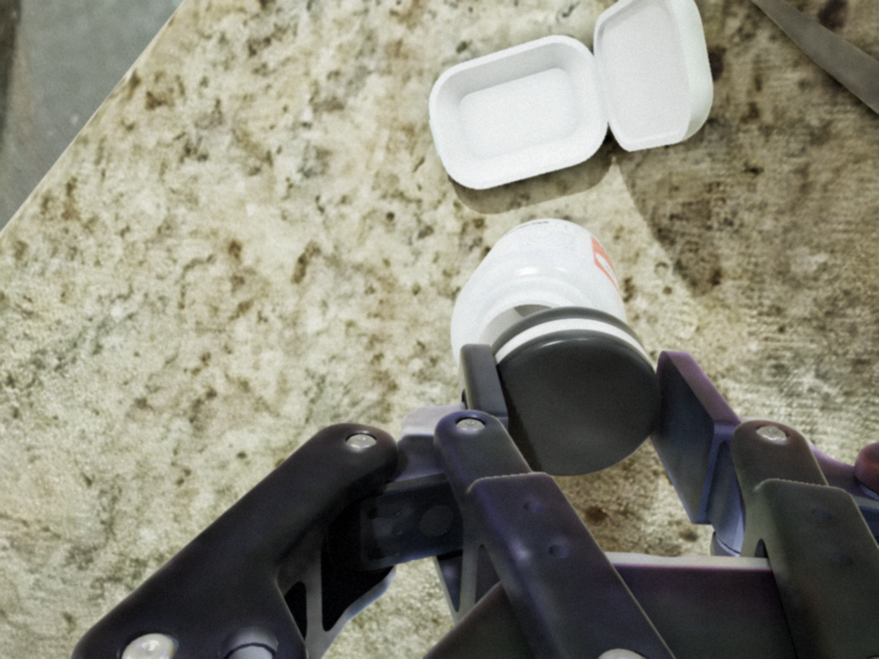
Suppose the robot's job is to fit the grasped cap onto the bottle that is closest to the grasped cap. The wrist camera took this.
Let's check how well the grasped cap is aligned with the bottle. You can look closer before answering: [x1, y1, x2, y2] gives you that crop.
[460, 230, 750, 520]
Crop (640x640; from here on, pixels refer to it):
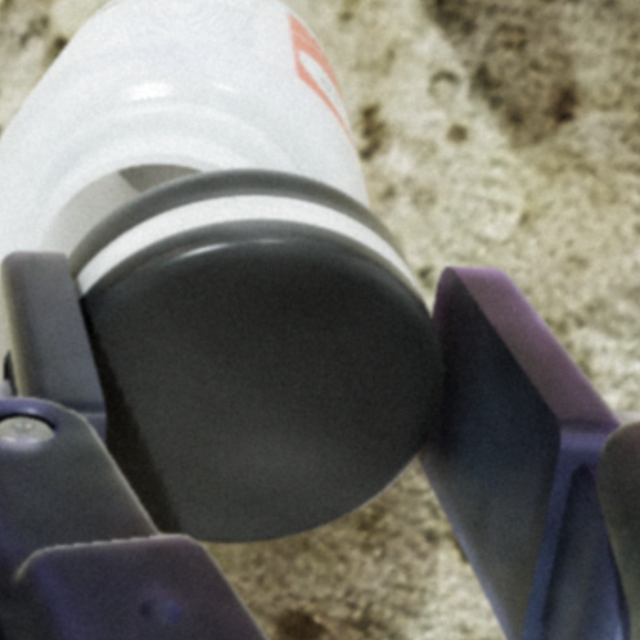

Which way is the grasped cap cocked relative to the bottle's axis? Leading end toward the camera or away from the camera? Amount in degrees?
toward, 17 degrees

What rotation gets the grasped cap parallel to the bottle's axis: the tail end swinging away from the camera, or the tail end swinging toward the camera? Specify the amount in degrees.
toward, 17 degrees

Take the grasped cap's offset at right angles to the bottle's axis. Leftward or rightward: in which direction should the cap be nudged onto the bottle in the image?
Leftward

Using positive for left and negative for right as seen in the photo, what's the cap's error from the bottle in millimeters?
-8.2 mm

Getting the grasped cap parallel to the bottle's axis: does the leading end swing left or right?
right

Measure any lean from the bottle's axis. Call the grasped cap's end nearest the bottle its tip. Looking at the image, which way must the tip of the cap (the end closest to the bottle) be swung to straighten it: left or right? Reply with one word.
right

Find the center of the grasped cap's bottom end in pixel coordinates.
(229,323)

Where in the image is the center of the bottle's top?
(158,287)

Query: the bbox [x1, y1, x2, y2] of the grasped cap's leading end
[46, 165, 415, 462]

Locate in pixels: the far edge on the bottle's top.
(143,416)

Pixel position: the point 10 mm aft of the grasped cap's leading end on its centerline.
(241,380)

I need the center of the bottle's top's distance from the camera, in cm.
18.7 cm

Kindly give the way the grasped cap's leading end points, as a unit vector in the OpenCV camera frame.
[0.01, -0.54, 0.84]

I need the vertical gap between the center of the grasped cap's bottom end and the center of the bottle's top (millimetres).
9.3 mm

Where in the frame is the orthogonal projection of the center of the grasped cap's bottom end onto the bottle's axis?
(153,312)

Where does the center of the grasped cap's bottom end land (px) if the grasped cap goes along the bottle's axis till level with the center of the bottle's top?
(230,297)

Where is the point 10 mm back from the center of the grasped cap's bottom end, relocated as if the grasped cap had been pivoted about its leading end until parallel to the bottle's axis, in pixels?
(227,353)
